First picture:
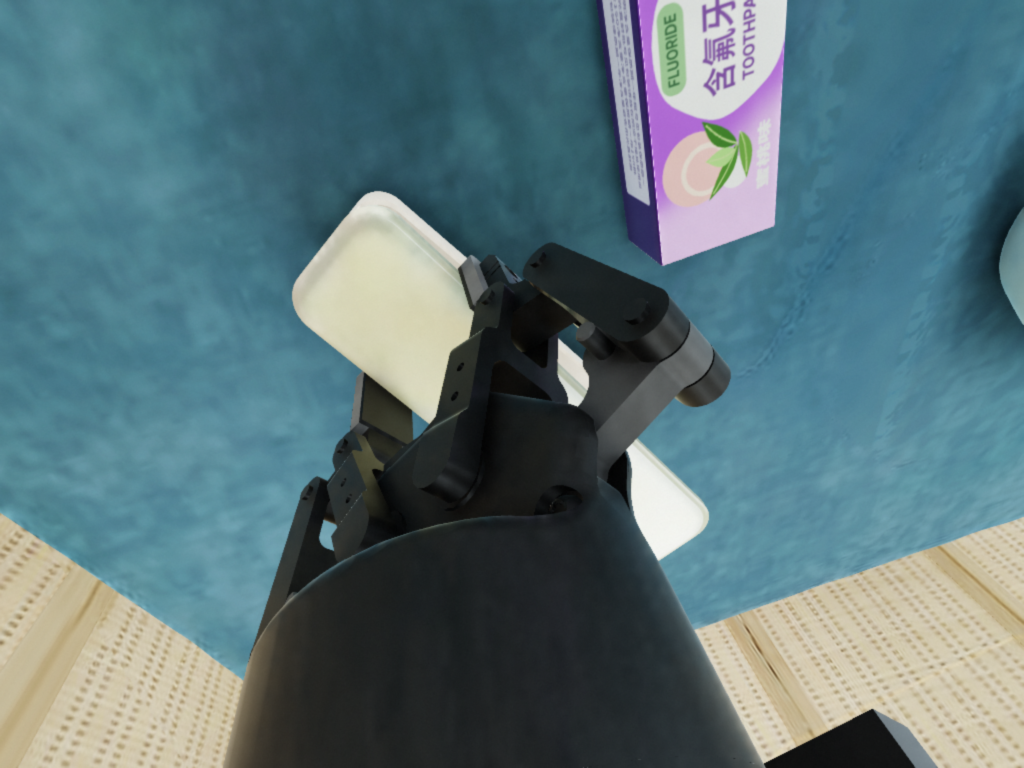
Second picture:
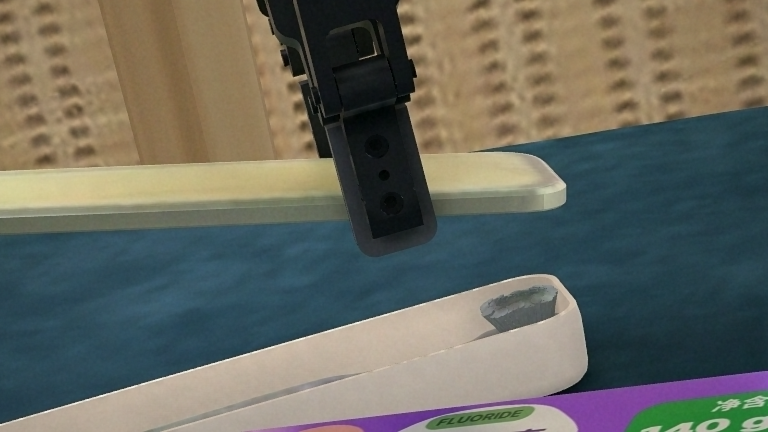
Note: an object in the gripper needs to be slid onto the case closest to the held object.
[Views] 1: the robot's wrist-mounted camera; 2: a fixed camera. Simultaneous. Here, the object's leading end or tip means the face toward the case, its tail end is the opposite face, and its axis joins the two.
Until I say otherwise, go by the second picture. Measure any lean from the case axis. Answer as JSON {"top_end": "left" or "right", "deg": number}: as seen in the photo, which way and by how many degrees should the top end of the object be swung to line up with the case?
{"top_end": "left", "deg": 14}
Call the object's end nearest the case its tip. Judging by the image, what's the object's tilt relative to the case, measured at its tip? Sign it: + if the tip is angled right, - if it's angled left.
-14°
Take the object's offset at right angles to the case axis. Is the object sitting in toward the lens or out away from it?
in
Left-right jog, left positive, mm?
4.1 mm
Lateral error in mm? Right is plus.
4.1 mm
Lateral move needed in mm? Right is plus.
-4.1 mm
